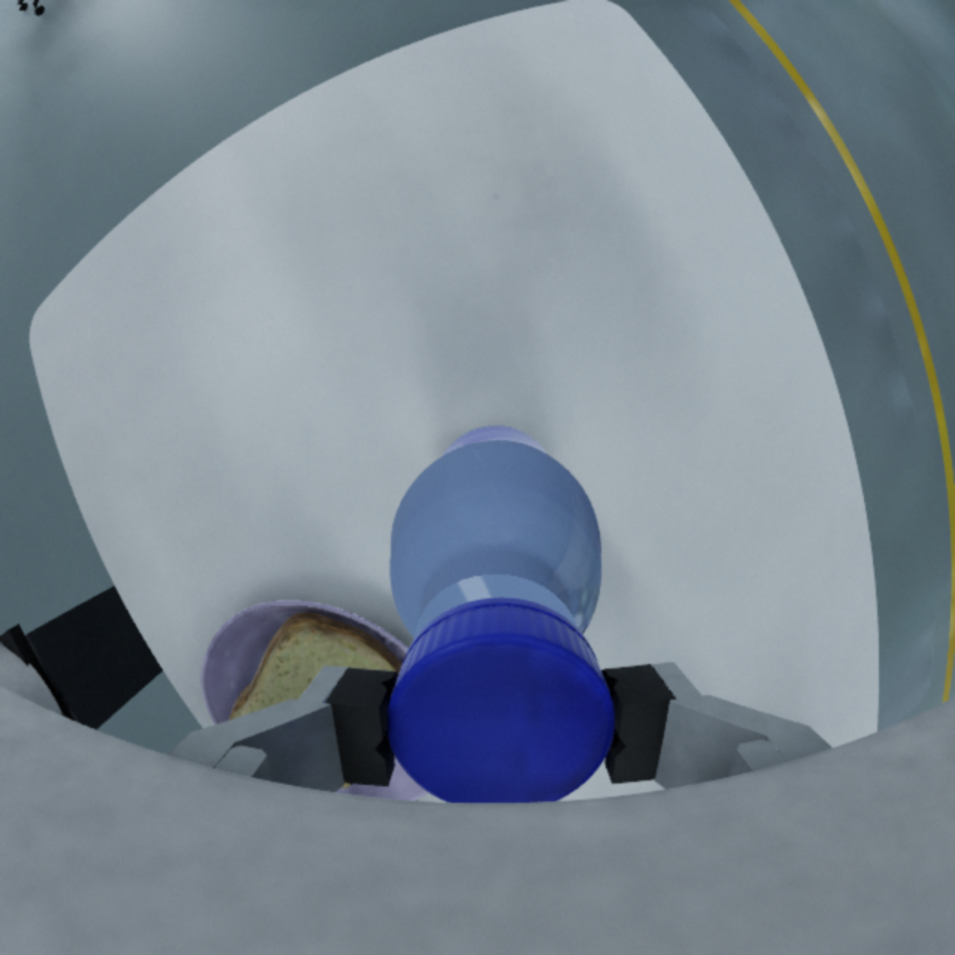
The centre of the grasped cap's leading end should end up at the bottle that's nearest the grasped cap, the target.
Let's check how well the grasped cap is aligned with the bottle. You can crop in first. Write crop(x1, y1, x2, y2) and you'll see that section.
crop(300, 510, 650, 860)
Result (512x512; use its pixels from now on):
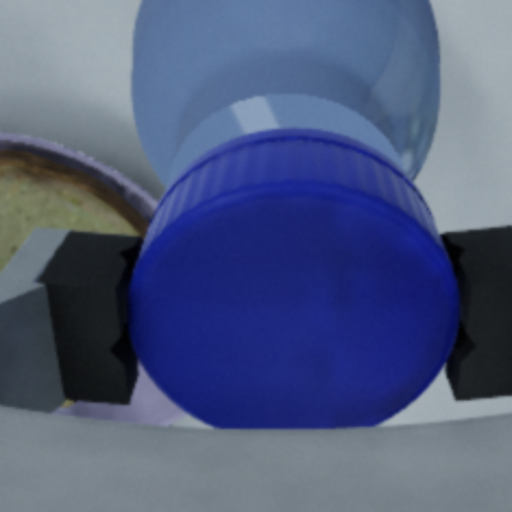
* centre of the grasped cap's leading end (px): [292, 261]
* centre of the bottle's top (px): [290, 205]
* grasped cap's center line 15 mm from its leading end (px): [292, 320]
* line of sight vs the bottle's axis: 30°
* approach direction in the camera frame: [0.03, -0.15, 0.99]
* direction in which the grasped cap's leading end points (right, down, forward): [0.04, -0.06, 1.00]
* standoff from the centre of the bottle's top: 4 mm
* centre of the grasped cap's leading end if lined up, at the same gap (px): [290, 221]
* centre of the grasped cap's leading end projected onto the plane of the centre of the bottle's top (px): [291, 244]
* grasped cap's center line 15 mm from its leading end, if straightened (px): [293, 328]
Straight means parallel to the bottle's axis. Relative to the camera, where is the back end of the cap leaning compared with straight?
Toward the camera
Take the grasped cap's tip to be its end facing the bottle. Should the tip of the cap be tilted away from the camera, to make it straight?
No
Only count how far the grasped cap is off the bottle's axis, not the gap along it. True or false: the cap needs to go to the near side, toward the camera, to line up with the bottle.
True
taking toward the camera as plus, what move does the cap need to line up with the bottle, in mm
+7 mm
